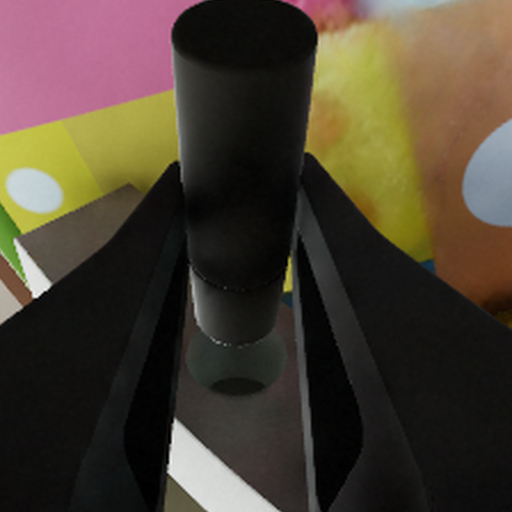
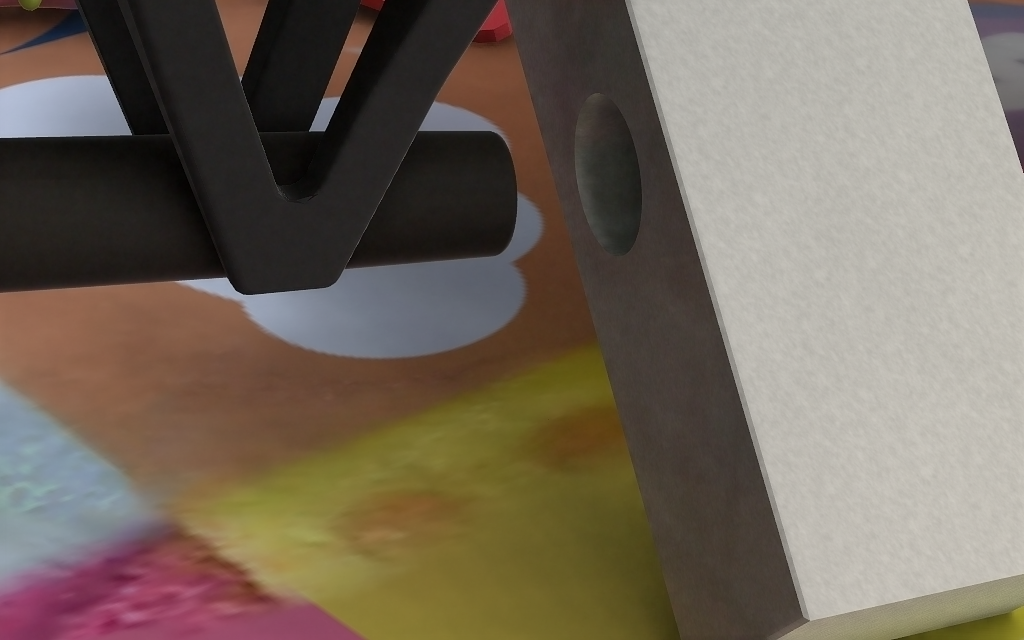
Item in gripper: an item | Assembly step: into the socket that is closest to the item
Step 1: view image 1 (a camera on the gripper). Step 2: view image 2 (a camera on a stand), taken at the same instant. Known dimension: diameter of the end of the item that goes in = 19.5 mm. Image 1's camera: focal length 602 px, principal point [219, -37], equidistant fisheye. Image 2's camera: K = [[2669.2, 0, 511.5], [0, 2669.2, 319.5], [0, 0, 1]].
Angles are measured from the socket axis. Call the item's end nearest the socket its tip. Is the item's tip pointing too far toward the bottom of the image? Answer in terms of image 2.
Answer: Yes
